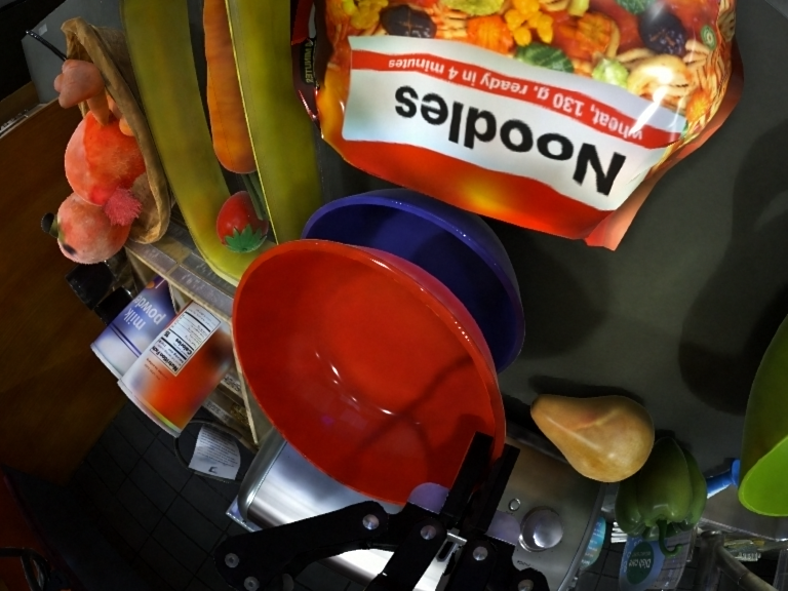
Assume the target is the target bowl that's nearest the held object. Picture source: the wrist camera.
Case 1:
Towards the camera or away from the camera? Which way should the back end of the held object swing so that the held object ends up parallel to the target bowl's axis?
away
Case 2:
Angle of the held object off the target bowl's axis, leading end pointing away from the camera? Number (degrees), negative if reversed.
20
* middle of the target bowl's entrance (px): x=399, y=308
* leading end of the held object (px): x=391, y=348
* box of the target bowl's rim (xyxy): [304, 204, 517, 380]
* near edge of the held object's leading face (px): x=436, y=289
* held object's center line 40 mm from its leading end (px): x=349, y=392
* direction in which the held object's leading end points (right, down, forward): [0.46, -0.37, 0.80]
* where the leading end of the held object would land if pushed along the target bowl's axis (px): x=410, y=317
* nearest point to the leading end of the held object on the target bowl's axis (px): x=379, y=339
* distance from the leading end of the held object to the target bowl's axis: 8 mm
